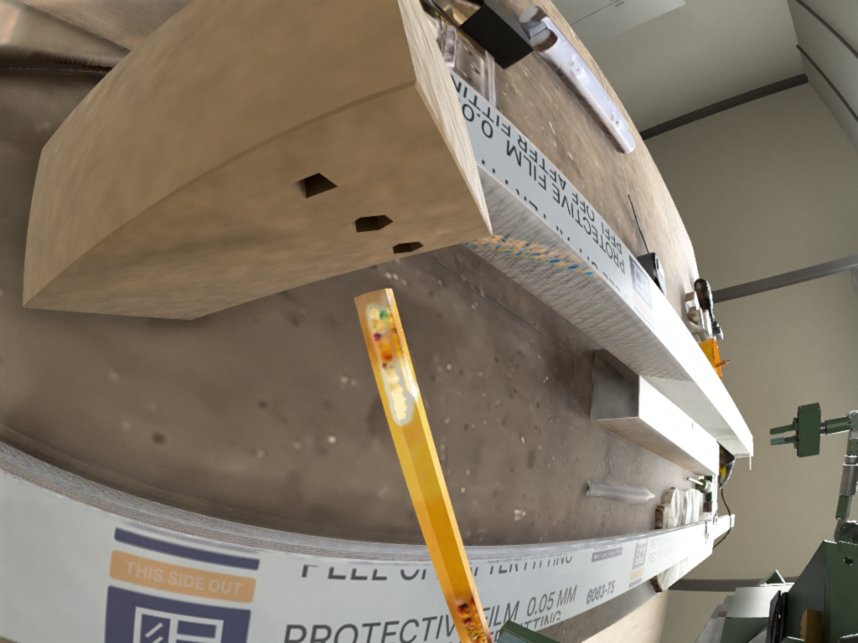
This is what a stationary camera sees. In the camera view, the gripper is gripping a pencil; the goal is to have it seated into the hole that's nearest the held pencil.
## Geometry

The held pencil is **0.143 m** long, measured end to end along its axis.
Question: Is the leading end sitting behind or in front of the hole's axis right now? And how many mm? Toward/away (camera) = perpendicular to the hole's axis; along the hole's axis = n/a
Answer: 1 mm behind
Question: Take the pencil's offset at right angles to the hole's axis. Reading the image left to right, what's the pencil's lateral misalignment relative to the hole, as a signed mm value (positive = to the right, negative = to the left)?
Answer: -2 mm
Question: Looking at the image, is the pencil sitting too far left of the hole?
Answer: Yes
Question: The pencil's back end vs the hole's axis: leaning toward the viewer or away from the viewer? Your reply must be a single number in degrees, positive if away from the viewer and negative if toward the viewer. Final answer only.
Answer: 5.3
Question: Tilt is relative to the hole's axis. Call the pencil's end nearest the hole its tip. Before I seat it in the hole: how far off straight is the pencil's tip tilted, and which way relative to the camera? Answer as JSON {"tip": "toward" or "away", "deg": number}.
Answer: {"tip": "toward", "deg": 5.3}
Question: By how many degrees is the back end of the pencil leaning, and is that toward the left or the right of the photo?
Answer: 5.3°, toward the right.
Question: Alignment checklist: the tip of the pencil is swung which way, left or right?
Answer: left
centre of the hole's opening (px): [370, 224]
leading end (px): [373, 293]
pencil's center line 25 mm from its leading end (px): [404, 410]
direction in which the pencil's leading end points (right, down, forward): [-0.26, -0.97, 0.00]
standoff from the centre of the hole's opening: 15 mm
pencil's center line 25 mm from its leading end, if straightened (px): [394, 414]
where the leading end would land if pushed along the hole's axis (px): [362, 226]
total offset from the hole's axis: 2 mm
